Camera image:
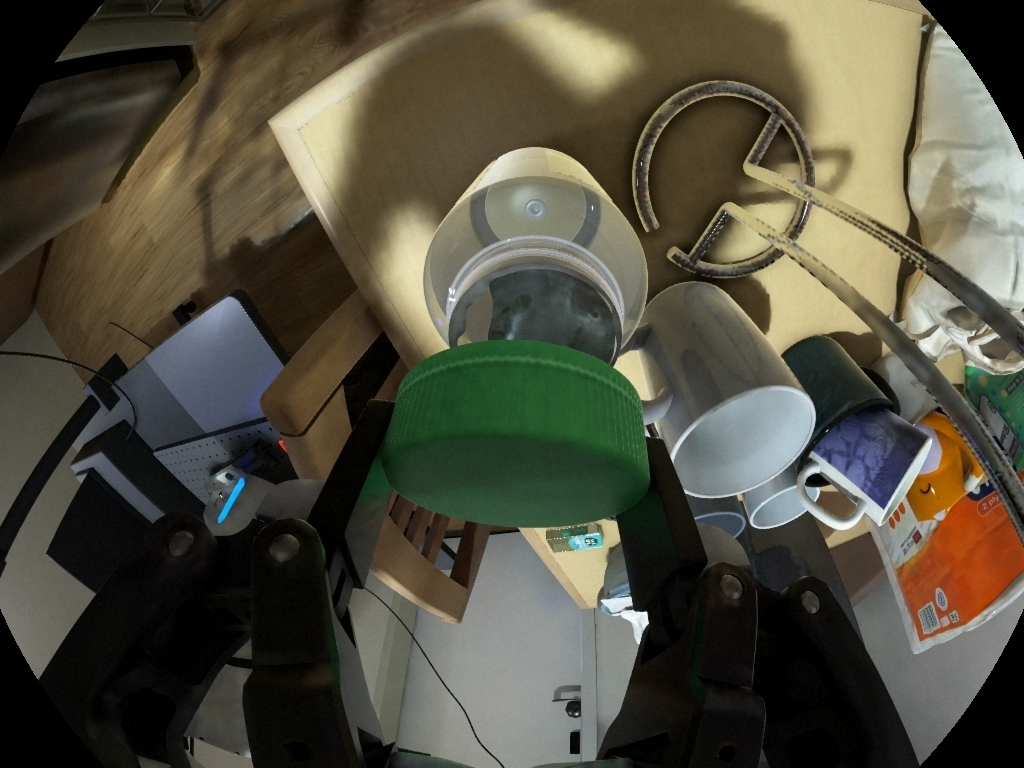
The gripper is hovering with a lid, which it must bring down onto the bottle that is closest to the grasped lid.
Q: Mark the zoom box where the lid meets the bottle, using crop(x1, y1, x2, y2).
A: crop(330, 180, 730, 580)
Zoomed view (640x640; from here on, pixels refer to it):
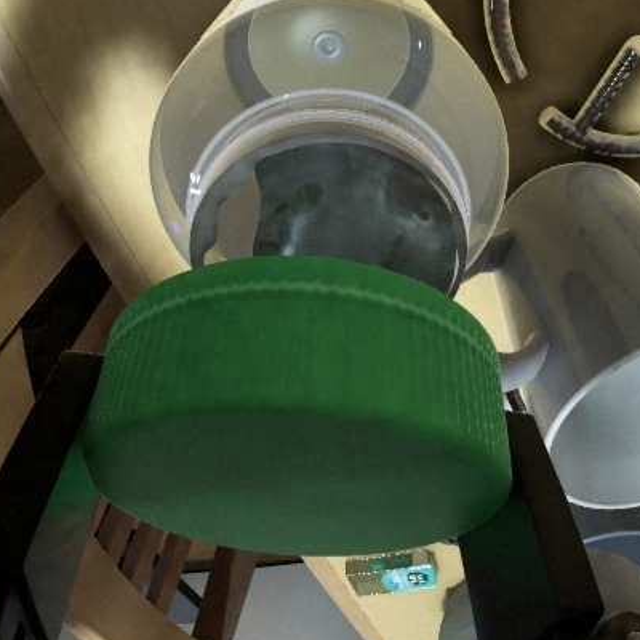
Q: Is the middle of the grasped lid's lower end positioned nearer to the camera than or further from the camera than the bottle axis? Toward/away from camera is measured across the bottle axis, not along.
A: further
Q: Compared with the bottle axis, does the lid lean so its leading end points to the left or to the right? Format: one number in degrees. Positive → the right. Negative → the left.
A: 0.9
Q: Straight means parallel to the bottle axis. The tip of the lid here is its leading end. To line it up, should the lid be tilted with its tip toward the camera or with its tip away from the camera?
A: Tilt it 14.5° with its tip away from the camera.
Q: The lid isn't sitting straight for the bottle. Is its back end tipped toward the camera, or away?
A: Away
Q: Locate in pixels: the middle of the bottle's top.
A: x=328, y=261
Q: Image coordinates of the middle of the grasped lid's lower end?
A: x=302, y=386
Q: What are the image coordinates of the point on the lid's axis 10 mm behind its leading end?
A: x=297, y=446
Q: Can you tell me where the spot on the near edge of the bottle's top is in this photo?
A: x=333, y=128
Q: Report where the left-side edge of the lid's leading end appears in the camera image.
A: x=114, y=374
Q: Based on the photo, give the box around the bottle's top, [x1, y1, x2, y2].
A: [188, 131, 466, 363]
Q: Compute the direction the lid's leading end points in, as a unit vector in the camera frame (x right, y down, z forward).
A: [0.07, -0.81, 0.58]
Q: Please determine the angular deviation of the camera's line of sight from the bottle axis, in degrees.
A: 34.1
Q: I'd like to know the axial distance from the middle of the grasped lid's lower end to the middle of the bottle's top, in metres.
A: 0.0233
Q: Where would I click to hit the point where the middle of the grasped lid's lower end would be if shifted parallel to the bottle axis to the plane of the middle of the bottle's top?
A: x=307, y=292
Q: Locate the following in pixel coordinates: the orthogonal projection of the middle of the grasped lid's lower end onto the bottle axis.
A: x=326, y=353
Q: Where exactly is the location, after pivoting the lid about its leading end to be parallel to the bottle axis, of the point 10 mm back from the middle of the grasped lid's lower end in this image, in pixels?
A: x=298, y=437
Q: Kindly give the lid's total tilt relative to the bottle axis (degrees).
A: 14.5
